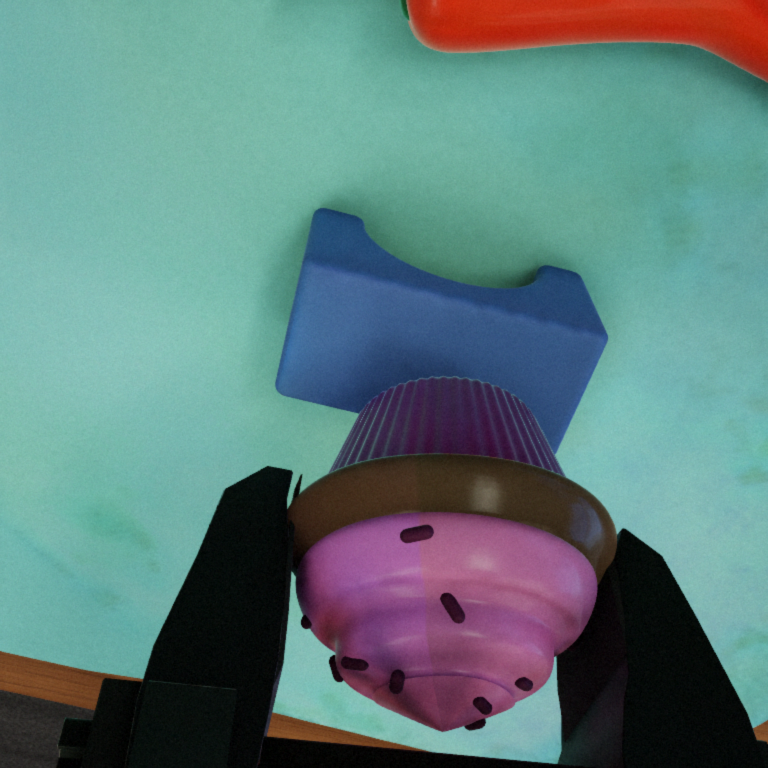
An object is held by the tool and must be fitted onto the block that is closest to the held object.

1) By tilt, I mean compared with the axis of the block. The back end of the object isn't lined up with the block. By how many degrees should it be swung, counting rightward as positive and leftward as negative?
+3°

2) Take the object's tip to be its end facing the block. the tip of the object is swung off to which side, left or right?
right

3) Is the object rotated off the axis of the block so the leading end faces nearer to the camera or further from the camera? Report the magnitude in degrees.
20° nearer

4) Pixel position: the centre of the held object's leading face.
(445, 426)

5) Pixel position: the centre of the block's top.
(440, 369)

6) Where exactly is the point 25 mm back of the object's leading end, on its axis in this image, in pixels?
(445, 559)

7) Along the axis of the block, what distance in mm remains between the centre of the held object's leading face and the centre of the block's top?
18.7 mm

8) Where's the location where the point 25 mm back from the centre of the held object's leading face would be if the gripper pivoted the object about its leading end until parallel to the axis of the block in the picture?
(452, 523)

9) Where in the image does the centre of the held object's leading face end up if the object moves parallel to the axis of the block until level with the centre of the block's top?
(442, 370)

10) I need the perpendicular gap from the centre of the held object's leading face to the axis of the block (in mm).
0.5
